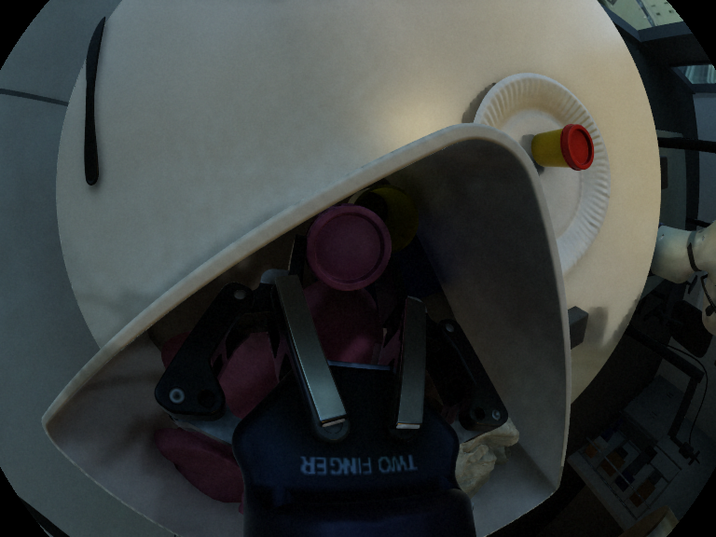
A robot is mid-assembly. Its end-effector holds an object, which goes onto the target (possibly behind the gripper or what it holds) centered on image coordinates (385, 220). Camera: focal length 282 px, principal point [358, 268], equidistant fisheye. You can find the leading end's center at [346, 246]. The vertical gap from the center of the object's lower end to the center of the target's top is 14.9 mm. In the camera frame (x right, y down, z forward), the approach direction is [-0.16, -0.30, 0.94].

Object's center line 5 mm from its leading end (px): [348, 247]
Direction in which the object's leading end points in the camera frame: [-0.24, -0.21, 0.95]
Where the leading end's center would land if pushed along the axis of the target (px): [343, 241]
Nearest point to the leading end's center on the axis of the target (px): [392, 224]
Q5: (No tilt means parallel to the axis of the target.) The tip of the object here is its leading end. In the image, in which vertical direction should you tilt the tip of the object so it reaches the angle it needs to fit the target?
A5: Up
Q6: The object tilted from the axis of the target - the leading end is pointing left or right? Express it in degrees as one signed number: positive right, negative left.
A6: -5
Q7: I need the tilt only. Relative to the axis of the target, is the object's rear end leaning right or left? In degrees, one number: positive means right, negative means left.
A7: 5
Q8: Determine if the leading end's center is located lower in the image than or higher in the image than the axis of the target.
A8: Lower
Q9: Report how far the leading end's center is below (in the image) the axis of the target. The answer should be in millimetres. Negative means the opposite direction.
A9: 12.5
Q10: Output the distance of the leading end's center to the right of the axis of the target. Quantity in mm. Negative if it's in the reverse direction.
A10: -26.1
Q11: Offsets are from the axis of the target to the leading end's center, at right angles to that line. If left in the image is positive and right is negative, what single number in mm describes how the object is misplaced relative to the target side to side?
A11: +26.1 mm
